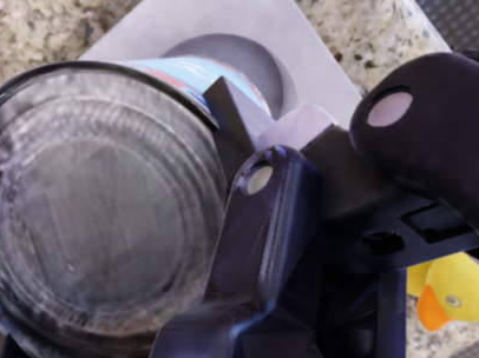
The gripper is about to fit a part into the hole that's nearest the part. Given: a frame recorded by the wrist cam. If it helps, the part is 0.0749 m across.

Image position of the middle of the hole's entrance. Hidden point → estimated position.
(215,117)

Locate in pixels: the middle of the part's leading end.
(188,140)

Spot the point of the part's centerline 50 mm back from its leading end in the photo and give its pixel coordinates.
(159,167)

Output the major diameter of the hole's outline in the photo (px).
164 px

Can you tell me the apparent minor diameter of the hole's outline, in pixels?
156 px

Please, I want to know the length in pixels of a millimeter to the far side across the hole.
2.0

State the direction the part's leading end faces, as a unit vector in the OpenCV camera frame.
[0.26, -0.23, 0.94]

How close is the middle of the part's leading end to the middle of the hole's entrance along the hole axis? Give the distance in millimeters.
15.5 mm

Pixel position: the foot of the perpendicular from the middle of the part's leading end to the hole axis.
(218,126)

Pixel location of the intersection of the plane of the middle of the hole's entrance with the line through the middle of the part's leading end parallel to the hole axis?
(188,130)

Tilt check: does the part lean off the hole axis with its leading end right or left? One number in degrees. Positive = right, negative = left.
11

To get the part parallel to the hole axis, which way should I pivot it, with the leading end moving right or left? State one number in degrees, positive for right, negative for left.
-11

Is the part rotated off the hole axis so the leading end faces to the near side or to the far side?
far side

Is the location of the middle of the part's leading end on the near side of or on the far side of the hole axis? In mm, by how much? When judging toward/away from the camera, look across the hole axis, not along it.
far side, 4.9 mm

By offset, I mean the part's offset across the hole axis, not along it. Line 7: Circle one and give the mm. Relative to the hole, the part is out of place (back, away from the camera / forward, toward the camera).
Back, away from the camera, 4.9 mm
